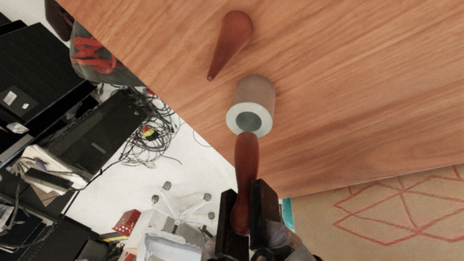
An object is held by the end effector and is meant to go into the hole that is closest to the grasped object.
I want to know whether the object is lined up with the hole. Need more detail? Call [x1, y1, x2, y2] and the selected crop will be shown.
[170, 50, 330, 210]
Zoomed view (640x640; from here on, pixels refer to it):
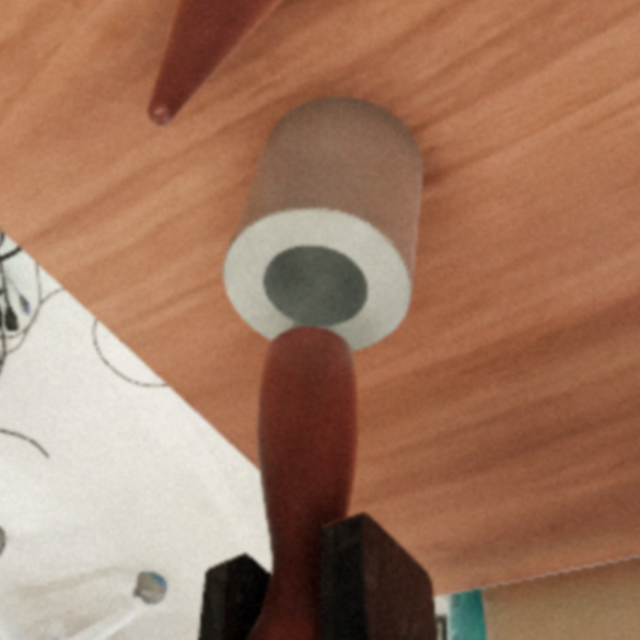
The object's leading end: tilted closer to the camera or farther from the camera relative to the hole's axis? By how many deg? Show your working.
If it were straight, the object would be seen about 46° from end-on
It's seen about 43° from end-on
Its rear end leans 46 - 43 = 3° closer to the camera, so its leading end points farther from the camera
Answer: Farther, 3 degrees
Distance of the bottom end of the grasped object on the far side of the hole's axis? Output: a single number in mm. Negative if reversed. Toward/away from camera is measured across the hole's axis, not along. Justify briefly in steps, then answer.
Leading end at [308, 358], hole at [315, 287]
Gap along the axis ≈ 7.8 mm
Pushed straight in, it lands at [314, 331]
Its miss has a component of 42.9 px farther from the camera
Scale that way ≈ 3.73 px/mm
Offset = 42.9 / 3.73 = 11.5 mm
Answer: +11.5
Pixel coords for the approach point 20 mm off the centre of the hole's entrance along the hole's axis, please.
[298, 360]
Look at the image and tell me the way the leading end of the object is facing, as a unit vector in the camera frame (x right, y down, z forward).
[0.06, -0.66, 0.75]
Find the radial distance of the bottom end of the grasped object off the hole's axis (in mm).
11.6 mm
